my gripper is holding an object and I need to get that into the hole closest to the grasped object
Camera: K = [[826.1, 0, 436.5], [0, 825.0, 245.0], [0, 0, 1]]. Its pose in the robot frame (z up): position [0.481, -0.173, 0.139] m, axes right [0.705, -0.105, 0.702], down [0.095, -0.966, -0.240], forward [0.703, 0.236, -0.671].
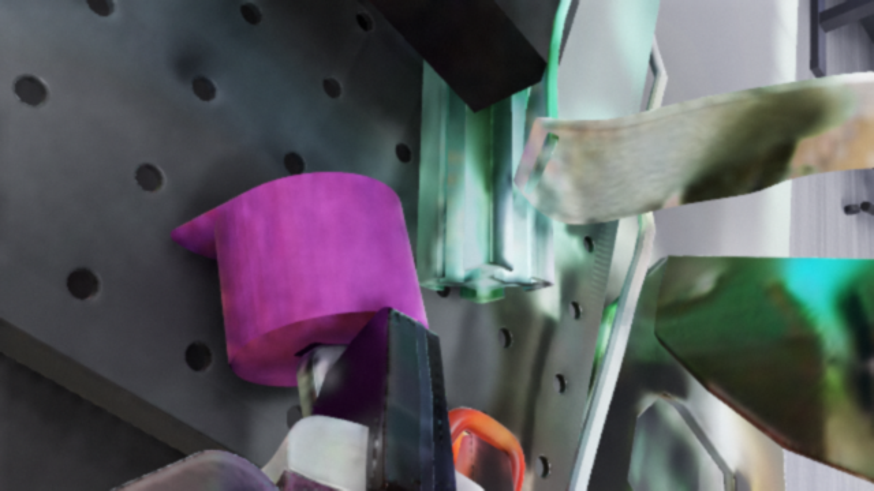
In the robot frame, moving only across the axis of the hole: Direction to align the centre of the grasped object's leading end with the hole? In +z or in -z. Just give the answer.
-z

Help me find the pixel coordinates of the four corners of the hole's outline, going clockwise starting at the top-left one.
(291, 355), (313, 342), (369, 348), (348, 361)

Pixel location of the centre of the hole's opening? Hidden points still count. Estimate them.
(331, 352)

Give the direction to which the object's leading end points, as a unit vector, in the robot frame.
[0.01, 0.99, -0.14]

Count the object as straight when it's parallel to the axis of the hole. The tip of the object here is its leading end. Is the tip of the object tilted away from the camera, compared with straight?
No

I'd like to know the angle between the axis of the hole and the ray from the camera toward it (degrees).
70°

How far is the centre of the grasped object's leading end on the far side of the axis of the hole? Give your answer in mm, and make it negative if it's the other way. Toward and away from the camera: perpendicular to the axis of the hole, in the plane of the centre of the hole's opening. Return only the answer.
-6.0

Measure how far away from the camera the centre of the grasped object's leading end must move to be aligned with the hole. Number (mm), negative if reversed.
6.0

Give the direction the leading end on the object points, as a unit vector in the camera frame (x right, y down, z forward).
[-0.20, -0.92, 0.33]

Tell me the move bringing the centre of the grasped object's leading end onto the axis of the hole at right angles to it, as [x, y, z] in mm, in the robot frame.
[4.0, -1.3, -4.3]

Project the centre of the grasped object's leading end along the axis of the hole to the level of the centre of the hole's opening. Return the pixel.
(327, 340)

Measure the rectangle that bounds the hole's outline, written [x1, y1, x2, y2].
[291, 342, 369, 361]

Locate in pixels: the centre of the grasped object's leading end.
(328, 347)

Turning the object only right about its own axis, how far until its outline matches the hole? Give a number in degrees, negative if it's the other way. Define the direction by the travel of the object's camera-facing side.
10
